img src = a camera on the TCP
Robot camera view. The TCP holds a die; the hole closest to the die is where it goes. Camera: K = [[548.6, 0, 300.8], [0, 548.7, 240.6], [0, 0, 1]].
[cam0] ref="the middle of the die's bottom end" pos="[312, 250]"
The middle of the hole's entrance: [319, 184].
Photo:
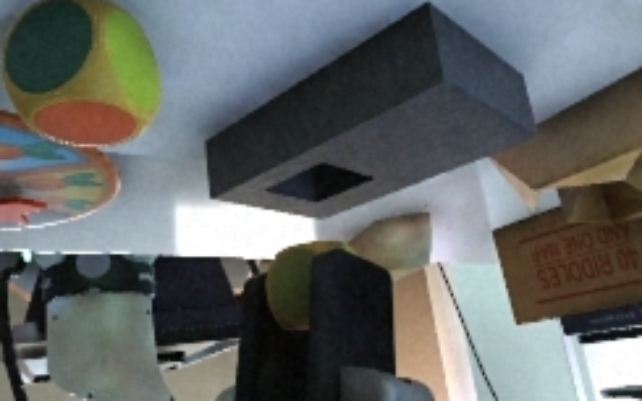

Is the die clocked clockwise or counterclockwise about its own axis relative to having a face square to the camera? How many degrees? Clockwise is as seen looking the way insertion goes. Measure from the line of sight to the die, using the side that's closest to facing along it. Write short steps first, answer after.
Across its leading end, its midline runs from [280, 258] to [347, 241]
Square to the camera, that would run from [275, 255] to [350, 245]
So it's rolled about 26° counterclockwise
Answer: counterclockwise, 26 degrees
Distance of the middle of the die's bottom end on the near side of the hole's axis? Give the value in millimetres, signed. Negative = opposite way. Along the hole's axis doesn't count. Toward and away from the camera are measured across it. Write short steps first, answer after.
Leading end at [312, 250], hole at [319, 184]
Gap along the axis ≈ 17.1 mm
Pushed straight in, it lands at [304, 187]
Its miss has a component of 0.5 px to the far side
Scale that way ≈ 1.31 px/mm
Offset = 0.5 / 1.31 = 0.4 mm
Answer: -0.4
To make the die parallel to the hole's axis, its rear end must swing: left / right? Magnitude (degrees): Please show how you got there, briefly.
Leading end at [312, 250]
10 mm back along its center line: [317, 288]
If it were straight, that would be at [317, 288]
The difference has a component of 0.0 px left
At about 4.01 px/mm, that's 0.0 / 4.01 = 0.0 mm
Its rear end leans asin(0.0 / 10) = 0° that way
Answer: 0 degrees
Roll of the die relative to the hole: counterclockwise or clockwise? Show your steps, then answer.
Across its leading end, its midline runs from [280, 258] to [347, 241]
Matched to the hole, that would run from [286, 259] to [341, 240]
So it's rolled about 15° clockwise
Answer: clockwise
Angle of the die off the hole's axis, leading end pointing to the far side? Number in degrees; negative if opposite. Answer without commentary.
+1
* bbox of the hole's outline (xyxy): [262, 162, 376, 202]
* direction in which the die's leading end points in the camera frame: [-0.12, -0.96, 0.26]
